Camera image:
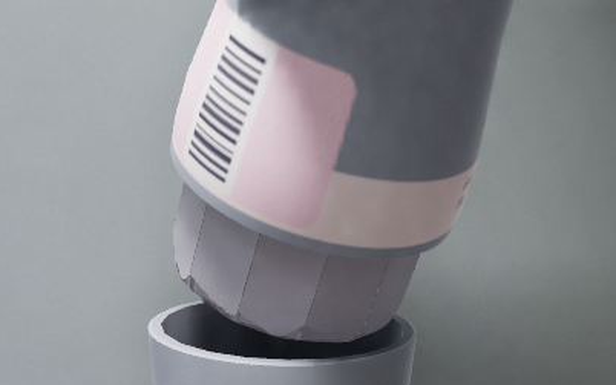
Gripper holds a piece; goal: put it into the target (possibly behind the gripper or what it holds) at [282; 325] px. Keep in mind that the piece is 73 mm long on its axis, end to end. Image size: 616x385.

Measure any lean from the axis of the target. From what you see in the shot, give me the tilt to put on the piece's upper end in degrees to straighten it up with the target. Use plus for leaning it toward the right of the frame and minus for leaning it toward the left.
-13°

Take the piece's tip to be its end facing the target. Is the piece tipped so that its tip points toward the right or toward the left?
Its tip points toward the left.

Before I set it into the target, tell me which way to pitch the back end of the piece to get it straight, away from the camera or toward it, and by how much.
Away from the camera by 20°

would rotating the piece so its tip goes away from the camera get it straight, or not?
no
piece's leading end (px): (284, 272)
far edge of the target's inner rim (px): (282, 297)
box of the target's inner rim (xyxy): [161, 297, 401, 359]
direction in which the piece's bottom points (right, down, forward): [-0.24, 0.77, 0.58]
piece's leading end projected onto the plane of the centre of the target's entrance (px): (283, 325)
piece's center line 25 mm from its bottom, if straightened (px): (288, 143)
